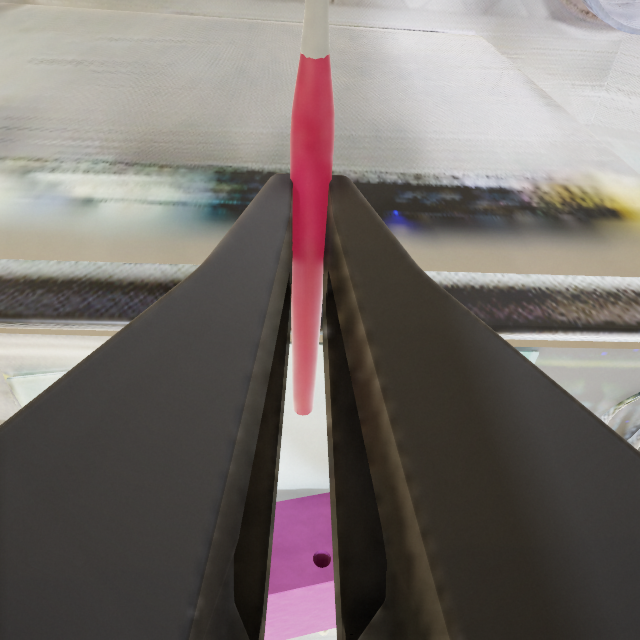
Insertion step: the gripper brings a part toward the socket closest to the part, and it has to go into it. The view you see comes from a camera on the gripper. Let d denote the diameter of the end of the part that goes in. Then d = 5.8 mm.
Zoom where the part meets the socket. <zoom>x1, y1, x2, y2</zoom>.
<zoom>50, 240, 440, 630</zoom>
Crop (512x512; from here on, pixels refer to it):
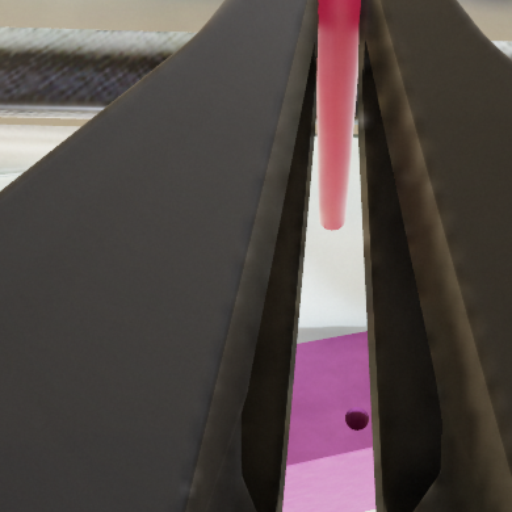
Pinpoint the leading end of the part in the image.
(332, 219)
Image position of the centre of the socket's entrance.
(357, 418)
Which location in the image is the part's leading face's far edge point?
(333, 207)
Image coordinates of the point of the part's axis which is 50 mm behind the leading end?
(337, 72)
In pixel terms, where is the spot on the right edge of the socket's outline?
(369, 419)
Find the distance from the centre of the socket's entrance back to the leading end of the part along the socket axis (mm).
76 mm
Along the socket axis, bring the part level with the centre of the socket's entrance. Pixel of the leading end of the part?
(320, 409)
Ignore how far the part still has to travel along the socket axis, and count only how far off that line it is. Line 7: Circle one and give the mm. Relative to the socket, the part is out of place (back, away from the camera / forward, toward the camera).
Back, away from the camera, 1 mm
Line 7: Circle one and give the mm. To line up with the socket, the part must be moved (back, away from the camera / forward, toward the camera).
Forward, toward the camera, 1 mm
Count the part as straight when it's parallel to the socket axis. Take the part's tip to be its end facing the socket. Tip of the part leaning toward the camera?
No
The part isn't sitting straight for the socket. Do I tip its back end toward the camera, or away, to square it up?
Away
